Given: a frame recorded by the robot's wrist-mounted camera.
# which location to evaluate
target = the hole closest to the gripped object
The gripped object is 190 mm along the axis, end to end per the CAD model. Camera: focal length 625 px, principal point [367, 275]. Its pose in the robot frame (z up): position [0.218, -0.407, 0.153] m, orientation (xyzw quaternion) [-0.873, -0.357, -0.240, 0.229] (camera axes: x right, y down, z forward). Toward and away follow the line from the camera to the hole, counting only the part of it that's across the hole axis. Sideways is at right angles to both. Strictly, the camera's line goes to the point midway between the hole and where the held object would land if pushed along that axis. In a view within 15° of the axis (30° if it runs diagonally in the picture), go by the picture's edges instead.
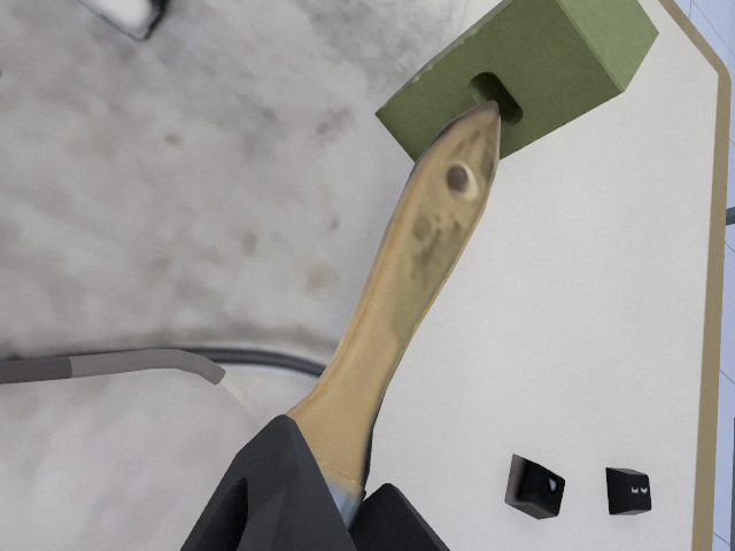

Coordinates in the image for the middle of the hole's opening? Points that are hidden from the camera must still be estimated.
[495, 100]
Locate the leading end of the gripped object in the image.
[491, 104]
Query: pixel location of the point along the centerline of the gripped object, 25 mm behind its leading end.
[462, 164]
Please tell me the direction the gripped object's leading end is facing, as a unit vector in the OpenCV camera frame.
[0.40, -0.78, 0.47]
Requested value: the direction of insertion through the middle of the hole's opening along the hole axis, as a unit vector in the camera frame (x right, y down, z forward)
[0.51, -0.64, 0.57]
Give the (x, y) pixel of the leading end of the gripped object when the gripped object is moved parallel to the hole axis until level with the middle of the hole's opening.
[495, 99]
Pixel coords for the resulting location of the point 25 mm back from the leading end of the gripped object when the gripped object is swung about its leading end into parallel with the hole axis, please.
[453, 149]
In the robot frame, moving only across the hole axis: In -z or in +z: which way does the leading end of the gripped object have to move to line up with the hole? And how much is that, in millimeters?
0.4 mm -z
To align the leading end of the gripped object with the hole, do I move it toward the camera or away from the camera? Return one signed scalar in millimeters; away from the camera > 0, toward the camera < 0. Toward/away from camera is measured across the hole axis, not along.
0.5
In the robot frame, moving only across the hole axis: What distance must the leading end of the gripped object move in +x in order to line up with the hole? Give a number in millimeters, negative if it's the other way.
0.3
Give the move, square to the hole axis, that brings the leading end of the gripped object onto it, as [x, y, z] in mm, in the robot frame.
[0.3, 0.0, -0.4]
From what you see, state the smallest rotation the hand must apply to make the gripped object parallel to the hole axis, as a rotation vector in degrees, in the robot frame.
[-3, 0, -12]
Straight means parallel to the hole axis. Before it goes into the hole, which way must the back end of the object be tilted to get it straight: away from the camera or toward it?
The back end must be tilted 6° toward the camera.
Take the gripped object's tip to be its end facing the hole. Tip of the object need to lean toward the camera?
No
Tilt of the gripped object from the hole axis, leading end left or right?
left
